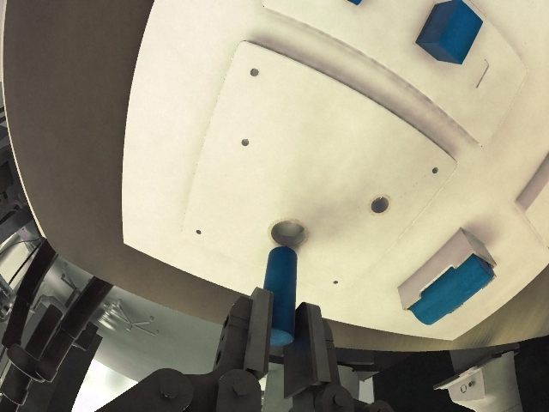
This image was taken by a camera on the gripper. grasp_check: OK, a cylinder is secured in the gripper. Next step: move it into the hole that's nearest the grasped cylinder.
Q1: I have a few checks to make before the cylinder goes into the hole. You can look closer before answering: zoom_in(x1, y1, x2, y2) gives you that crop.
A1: zoom_in(190, 200, 360, 370)
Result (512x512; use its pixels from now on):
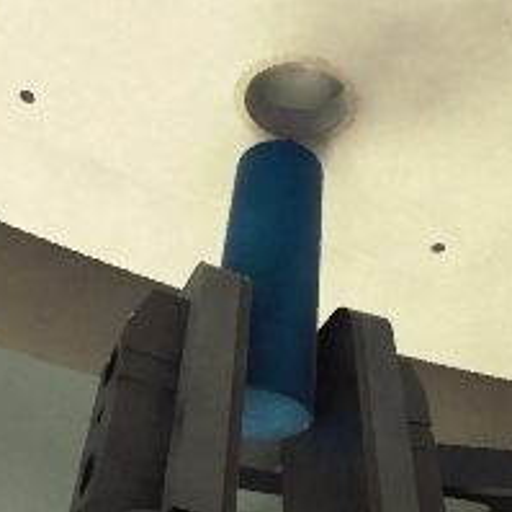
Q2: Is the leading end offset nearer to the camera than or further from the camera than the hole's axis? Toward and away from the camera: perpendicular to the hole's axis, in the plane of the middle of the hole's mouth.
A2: further
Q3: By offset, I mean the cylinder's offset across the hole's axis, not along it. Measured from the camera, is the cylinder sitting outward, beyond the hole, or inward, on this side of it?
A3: Outward
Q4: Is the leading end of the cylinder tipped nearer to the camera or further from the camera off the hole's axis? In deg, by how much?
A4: further, 4 deg
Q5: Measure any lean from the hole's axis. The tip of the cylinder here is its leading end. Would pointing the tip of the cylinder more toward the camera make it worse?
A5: No
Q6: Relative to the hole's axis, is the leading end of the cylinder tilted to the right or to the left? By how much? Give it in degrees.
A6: left, 1 deg
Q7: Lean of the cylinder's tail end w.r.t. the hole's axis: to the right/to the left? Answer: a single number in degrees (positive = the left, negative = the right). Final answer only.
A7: -1
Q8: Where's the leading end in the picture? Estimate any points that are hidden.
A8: [280, 171]
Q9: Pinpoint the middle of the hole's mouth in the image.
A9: [296, 103]
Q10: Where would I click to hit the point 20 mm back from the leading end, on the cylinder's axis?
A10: [272, 256]
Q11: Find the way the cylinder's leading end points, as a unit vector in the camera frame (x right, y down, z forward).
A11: [0.09, -0.51, 0.85]
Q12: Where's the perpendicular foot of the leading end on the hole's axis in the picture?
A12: [293, 126]
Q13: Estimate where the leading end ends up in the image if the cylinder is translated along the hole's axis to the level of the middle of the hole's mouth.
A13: [282, 148]
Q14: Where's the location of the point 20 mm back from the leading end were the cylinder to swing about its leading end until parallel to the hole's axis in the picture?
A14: [269, 261]
